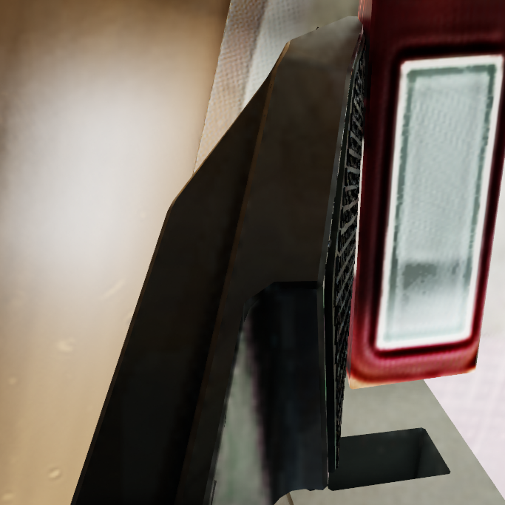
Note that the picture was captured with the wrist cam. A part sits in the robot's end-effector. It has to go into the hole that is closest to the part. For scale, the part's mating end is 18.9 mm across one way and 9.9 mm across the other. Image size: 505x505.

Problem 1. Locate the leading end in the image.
(406, 362)

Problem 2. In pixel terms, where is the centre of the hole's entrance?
(380, 457)

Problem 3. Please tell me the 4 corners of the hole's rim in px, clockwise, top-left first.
(308, 440), (424, 427), (452, 473), (329, 491)

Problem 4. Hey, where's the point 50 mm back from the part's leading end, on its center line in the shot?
(430, 53)

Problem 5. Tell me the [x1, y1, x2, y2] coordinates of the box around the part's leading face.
[340, 334, 476, 393]

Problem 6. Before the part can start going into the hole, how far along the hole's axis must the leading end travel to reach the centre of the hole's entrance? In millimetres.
15 mm

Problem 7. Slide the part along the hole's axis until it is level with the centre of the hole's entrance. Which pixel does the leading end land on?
(392, 448)

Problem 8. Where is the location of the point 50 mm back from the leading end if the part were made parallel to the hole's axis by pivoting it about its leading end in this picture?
(459, 38)

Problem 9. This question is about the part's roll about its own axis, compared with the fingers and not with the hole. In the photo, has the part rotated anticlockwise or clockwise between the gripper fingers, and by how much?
It has rotated 13° anticlockwise between the fingers.

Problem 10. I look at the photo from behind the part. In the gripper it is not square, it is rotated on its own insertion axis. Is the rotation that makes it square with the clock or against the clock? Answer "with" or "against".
with

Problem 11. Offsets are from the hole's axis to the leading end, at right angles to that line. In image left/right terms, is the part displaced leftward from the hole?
No

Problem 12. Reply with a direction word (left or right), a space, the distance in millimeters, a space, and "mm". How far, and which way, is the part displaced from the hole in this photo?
right 2 mm

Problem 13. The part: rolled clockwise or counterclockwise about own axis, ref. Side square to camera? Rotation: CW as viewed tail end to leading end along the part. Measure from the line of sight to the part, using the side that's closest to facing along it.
counterclockwise

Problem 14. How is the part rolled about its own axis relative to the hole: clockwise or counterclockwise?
clockwise

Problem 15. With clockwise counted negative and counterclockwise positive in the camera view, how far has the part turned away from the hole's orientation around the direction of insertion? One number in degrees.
-9°

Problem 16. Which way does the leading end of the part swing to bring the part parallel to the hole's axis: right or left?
left

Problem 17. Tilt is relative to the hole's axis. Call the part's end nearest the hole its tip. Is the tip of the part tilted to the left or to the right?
The tip is tilted to the right.

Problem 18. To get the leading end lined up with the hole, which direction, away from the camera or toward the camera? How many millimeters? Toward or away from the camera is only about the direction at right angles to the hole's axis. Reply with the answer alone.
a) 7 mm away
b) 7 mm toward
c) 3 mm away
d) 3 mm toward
d

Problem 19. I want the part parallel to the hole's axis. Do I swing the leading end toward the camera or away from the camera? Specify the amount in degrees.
toward, 11 deg

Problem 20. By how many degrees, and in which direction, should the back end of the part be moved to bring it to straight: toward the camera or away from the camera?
11°, away from the camera
